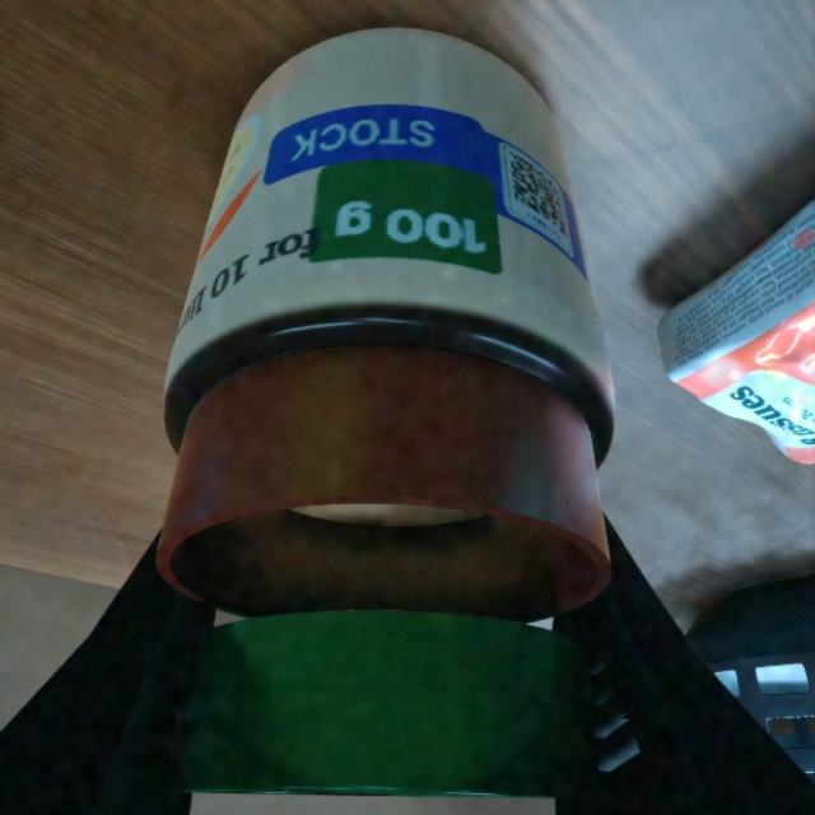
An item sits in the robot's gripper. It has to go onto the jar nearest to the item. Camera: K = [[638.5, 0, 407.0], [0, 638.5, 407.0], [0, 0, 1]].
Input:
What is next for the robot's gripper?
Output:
Shift the item 1 mm left and 32 mm towards the camera. Then push it straight on.
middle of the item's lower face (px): [388, 657]
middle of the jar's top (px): [385, 586]
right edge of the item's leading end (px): [579, 661]
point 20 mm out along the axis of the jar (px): [379, 755]
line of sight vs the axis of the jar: 74°
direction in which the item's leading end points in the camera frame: [0.01, -0.85, 0.52]
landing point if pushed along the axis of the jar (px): [388, 638]
